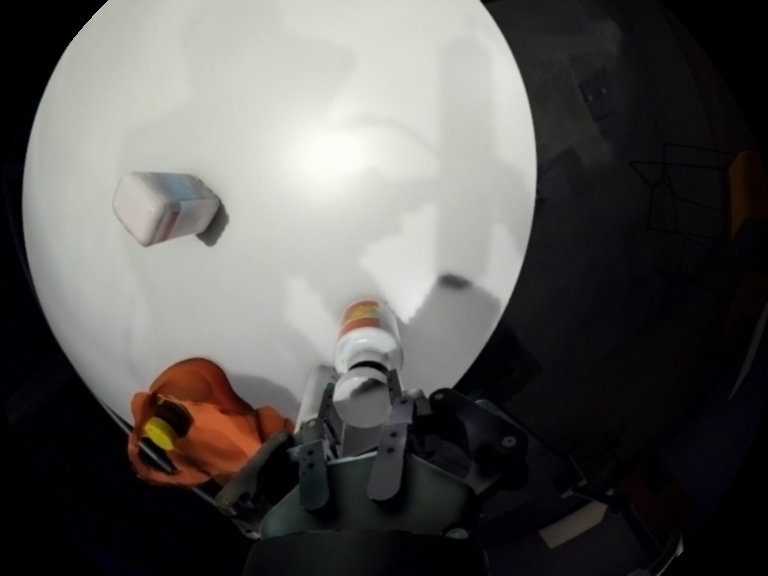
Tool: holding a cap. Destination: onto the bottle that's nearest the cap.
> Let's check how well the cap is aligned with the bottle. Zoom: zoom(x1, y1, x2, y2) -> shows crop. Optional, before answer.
zoom(300, 330, 410, 440)
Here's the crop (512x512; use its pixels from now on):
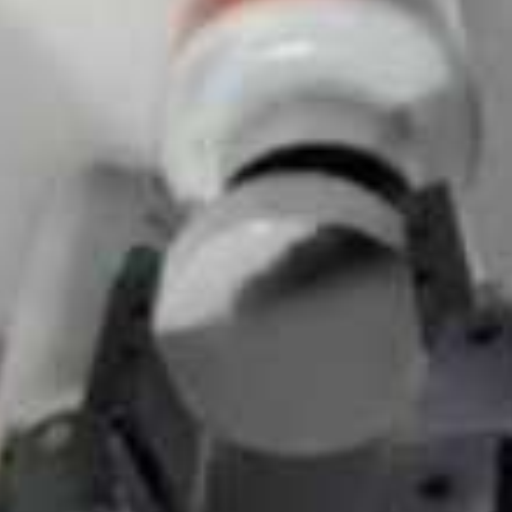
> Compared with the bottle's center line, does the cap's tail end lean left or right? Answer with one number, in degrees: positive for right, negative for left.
0
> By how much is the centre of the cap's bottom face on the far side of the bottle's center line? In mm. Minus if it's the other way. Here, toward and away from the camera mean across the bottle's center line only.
-0.3
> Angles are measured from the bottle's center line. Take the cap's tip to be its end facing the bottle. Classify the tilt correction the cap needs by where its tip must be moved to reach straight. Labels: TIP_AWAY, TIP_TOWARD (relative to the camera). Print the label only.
TIP_TOWARD
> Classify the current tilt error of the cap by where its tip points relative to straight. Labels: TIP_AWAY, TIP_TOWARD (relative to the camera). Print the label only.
TIP_AWAY
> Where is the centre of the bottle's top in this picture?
(318,227)
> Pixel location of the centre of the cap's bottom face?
(298,282)
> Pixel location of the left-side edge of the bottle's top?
(213,225)
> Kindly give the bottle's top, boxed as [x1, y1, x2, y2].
[215, 143, 422, 304]
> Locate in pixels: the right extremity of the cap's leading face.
(424,282)
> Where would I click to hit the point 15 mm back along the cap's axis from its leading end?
(298,339)
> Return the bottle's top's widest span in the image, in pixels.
206 px
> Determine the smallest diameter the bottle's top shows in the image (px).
161 px
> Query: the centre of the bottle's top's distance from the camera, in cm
20.0 cm
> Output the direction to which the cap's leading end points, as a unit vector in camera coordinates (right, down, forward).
[-0.06, -0.18, 0.98]
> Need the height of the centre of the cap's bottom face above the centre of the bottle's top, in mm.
13.8 mm
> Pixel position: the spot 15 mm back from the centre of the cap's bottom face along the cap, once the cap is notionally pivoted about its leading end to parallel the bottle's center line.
(297,352)
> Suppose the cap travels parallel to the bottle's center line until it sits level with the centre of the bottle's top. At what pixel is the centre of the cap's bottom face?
(299,226)
